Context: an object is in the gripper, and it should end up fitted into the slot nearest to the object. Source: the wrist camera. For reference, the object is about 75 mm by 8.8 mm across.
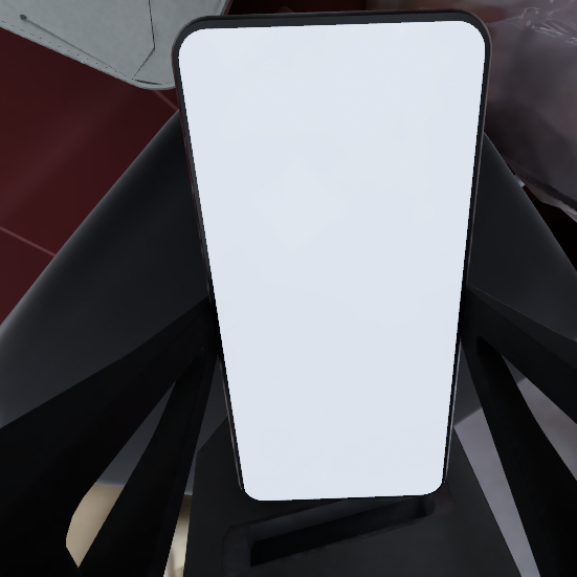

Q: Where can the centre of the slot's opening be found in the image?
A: [342, 519]

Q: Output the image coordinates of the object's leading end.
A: [343, 489]

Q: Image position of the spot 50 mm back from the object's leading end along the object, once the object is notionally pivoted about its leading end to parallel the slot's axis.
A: [345, 423]

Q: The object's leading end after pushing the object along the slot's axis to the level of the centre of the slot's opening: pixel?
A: [342, 511]

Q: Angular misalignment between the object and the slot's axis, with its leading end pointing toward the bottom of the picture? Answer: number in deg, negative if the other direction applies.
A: 13

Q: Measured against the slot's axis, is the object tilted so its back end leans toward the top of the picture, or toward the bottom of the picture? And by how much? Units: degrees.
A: Up, 13°

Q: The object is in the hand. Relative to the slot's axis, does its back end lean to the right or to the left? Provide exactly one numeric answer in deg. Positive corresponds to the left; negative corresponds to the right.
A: 1

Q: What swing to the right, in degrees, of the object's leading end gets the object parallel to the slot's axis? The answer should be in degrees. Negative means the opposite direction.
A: -1

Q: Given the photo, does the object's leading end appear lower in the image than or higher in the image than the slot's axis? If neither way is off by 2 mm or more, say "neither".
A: Higher

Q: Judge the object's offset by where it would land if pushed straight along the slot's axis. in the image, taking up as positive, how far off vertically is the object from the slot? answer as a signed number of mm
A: +2 mm

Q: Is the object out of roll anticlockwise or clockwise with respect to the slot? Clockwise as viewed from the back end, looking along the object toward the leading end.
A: Clockwise

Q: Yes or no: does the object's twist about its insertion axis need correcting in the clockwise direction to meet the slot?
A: No
